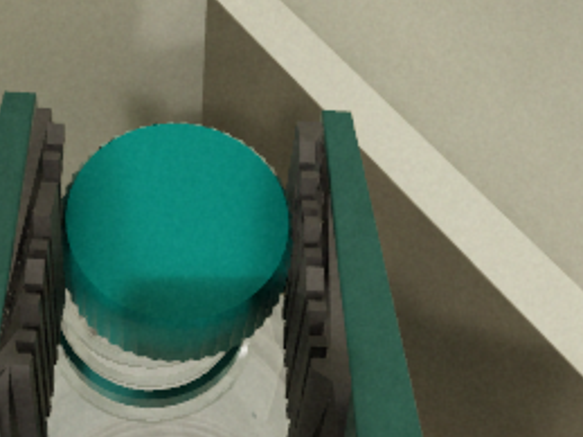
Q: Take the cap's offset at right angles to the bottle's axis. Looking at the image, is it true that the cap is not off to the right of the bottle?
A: No

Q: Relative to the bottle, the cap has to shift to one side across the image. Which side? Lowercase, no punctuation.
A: left
